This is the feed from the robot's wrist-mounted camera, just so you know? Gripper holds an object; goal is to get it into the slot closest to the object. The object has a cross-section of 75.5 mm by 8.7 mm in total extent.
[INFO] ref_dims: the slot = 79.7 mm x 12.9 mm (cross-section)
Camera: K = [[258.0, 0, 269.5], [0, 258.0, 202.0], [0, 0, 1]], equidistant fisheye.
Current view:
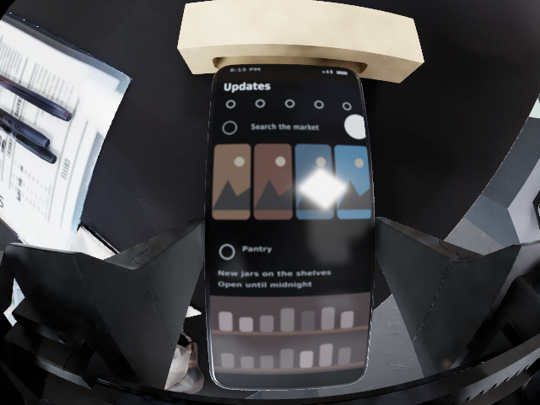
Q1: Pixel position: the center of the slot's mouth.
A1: (291, 62)
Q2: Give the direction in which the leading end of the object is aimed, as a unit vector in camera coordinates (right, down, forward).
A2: [0.00, -0.99, 0.11]
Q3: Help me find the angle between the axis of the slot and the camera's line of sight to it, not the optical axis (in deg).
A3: 60°
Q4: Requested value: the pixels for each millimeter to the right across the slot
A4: 2.0
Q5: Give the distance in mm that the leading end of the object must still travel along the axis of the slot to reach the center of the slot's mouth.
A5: 1 mm
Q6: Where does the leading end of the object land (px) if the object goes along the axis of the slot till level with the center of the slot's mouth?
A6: (287, 64)
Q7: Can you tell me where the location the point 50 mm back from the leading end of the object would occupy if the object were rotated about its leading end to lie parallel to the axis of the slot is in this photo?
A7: (288, 160)
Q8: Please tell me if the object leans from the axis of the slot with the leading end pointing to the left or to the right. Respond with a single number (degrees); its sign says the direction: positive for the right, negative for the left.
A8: -1
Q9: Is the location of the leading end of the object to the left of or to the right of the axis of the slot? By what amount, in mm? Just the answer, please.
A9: left, 2 mm
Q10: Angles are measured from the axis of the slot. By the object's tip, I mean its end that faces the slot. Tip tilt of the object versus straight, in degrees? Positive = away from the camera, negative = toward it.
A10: +7°
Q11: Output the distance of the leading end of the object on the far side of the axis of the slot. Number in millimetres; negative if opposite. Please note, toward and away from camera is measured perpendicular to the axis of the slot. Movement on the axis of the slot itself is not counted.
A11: 2
